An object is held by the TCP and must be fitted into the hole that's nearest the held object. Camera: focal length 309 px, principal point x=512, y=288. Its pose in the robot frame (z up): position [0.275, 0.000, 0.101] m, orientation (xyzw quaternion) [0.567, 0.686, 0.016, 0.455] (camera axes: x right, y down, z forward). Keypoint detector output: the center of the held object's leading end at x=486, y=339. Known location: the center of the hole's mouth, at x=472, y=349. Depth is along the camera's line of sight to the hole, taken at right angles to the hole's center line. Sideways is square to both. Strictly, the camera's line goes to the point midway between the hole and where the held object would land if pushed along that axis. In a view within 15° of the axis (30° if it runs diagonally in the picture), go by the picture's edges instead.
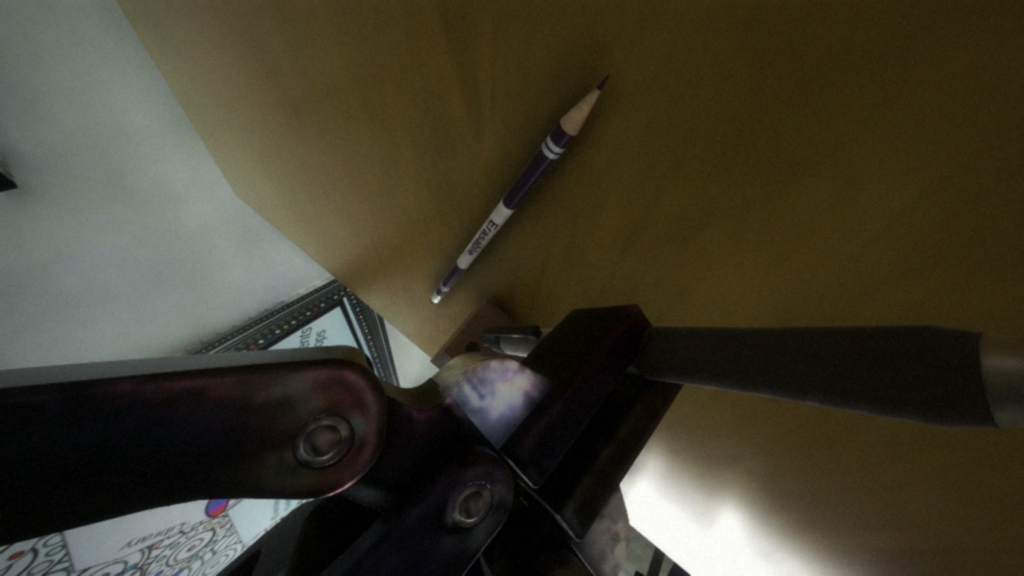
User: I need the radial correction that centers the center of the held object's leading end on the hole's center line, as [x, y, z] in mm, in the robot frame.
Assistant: [1.5, 1.9, -6.4]
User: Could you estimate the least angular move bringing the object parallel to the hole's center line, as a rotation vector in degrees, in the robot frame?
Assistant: [-6, -8, 11]
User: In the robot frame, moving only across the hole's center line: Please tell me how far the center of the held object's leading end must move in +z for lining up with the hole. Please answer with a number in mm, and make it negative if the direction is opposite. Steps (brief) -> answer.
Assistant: Move down in the image ≈ 0.9 mm, along [0.62, 0.75, 0.23]
Move away from the camera ≈ 6.8 mm, along [0.15, 0.18, -0.97]
z: 0.9 × 0.23 + 6.8 × -0.97 = -6.4 mm
=> -6.4
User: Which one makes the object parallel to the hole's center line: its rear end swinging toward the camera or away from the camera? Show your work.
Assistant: Leading end at x=486, y=339
50 mm back along its center line: x=550, y=344
If it were straight, that would be at x=549, y=303
The difference has a component of 16.3 px toward the camera
At about 2.57 px/mm, that's 16.3 / 2.57 = 6.3 mm
Its rear end leans asin(6.3 / 50) = 7° that way, so its leading end points away from the camera
=> away
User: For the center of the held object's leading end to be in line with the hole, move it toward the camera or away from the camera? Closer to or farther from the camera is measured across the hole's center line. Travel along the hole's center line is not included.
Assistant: away
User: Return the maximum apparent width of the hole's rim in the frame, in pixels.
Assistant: 16
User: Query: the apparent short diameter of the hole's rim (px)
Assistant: 14
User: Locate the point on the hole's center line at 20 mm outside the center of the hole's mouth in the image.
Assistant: x=487, y=341
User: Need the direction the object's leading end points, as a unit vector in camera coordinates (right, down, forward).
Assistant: [-0.46, 0.12, 0.88]
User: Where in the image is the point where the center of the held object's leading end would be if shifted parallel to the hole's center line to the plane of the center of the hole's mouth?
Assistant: x=461, y=353
